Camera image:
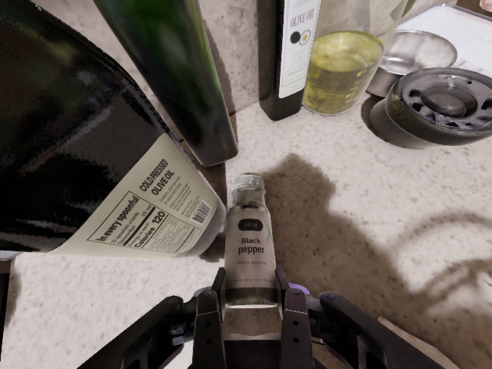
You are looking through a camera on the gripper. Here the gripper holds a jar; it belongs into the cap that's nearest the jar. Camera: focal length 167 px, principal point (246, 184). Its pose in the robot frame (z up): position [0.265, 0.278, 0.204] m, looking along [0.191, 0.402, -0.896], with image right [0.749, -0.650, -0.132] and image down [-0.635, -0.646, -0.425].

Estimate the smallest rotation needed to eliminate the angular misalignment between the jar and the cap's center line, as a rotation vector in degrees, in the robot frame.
[9, -7, 0]
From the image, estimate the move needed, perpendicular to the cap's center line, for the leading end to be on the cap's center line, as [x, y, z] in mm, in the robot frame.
[-0.8, 0.5, -2.2]
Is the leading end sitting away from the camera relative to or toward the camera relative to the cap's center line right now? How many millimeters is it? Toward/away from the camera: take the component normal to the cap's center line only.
Unclear from this view: probably between 11.0 mm toward and 1.0 mm away. A closer look or another angle would help.
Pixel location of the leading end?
(248, 199)
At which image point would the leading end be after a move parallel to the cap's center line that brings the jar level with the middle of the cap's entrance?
(248, 193)
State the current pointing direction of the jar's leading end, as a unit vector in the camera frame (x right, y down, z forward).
[-0.01, -0.77, 0.63]
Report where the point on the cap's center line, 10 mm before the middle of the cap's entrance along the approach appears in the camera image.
(247, 201)
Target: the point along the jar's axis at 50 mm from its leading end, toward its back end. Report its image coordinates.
(249, 242)
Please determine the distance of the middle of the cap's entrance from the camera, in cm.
19.7 cm
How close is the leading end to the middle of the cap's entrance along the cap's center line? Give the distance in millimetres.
7.9 mm
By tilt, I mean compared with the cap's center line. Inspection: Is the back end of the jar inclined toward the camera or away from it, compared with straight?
The back end is inclined 10.9° toward the camera.
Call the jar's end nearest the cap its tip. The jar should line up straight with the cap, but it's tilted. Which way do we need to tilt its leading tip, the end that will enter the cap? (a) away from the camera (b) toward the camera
b
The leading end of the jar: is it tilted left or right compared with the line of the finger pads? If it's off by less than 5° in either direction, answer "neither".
neither
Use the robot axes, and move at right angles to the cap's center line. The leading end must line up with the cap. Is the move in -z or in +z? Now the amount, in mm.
Unclear from this view: somewhere between 5.0 mm -z and 7.0 mm +z. A closer look or another angle would help.
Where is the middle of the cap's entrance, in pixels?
(247, 193)
